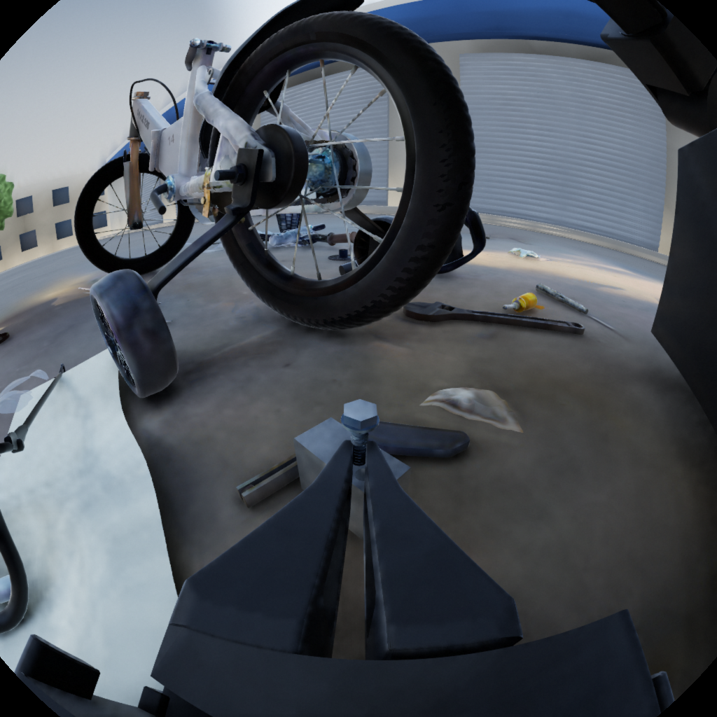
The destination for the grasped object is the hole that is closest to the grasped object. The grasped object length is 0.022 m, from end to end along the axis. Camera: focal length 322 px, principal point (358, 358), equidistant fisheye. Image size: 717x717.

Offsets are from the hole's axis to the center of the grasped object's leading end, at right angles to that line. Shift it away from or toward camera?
Away
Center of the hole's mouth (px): (363, 474)
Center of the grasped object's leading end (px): (358, 460)
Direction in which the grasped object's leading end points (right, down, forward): [-0.02, 0.89, 0.45]
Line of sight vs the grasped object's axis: 45°
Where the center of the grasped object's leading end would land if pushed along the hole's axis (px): (358, 490)
